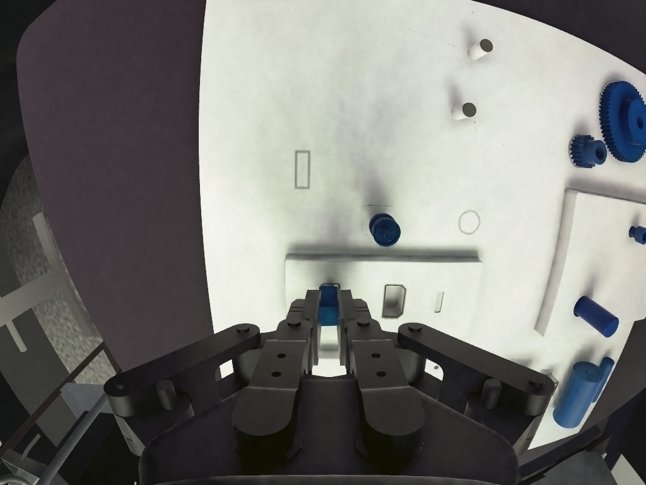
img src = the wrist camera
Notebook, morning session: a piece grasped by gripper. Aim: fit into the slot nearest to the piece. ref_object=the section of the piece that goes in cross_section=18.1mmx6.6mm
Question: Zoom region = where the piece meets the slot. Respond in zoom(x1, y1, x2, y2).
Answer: zoom(260, 260, 360, 360)
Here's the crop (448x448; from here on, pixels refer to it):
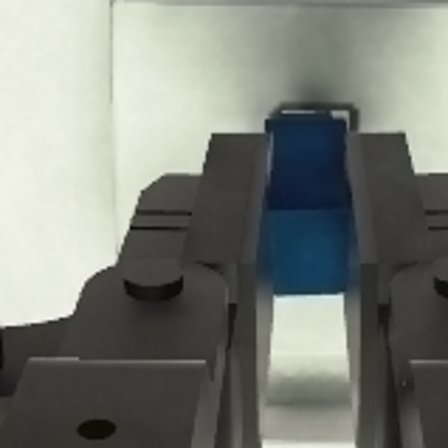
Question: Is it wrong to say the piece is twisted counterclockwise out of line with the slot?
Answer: No
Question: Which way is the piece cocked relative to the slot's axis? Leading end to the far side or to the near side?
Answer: far side
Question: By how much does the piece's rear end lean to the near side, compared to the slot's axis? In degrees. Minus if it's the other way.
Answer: 10
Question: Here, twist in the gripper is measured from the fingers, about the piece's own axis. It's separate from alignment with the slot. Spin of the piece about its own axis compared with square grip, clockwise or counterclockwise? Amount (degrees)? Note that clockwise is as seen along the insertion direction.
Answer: 4° counterclockwise
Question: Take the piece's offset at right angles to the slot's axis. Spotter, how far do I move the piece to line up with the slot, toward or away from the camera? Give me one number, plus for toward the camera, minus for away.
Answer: -2.7 mm
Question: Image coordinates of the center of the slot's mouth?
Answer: (313, 184)
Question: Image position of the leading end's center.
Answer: (310, 181)
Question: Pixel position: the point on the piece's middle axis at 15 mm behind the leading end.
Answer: (312, 219)
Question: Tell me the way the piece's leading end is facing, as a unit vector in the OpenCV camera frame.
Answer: [0.01, -0.10, 0.99]
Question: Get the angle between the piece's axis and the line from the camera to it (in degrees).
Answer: 17
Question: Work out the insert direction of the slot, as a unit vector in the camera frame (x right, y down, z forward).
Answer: [0.01, -0.28, 0.96]
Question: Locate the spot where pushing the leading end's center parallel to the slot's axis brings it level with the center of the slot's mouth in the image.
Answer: (310, 164)
